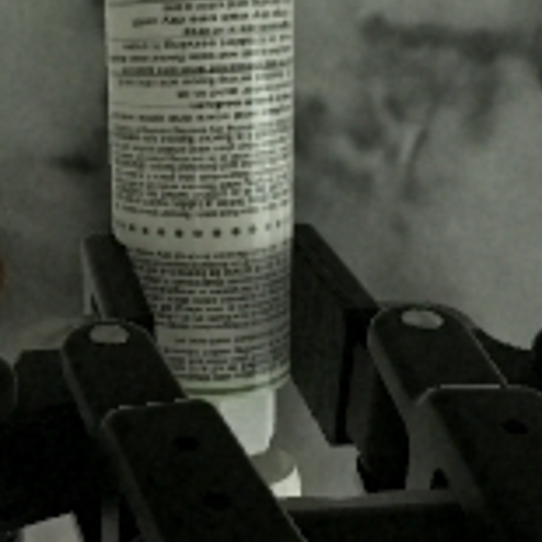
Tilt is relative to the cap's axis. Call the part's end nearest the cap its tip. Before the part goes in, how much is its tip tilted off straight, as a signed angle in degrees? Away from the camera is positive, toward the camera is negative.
+8°

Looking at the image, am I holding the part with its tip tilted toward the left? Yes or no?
Yes

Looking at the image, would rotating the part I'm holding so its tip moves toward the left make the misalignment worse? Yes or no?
Yes
